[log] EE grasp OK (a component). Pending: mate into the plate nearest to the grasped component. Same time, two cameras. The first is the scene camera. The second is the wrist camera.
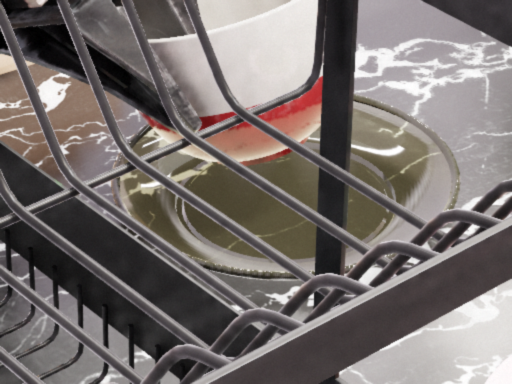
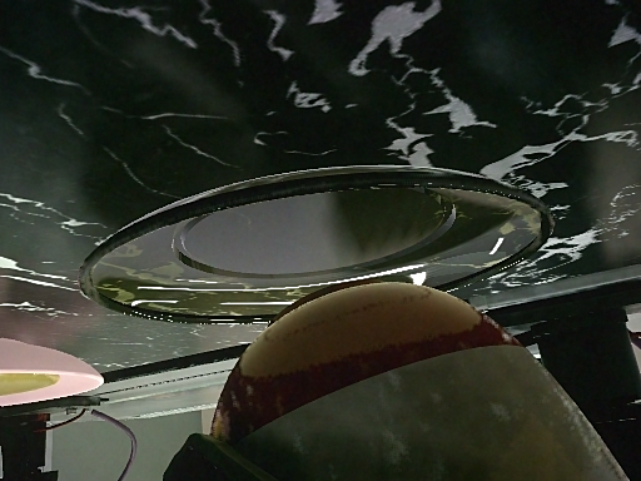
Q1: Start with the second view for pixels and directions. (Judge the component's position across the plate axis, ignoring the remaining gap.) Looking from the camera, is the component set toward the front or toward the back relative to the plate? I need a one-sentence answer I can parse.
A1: It is set toward the front.

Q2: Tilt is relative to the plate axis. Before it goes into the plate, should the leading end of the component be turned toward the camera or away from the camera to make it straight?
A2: toward

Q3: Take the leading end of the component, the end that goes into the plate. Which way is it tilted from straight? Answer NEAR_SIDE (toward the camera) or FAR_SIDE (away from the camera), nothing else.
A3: FAR_SIDE

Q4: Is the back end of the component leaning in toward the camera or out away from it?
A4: toward

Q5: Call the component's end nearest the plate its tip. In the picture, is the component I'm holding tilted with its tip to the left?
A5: Yes

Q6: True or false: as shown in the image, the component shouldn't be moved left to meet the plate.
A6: False

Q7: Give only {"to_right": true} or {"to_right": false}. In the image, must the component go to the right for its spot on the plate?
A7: {"to_right": false}

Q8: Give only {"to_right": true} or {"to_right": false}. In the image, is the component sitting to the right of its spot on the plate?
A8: {"to_right": true}
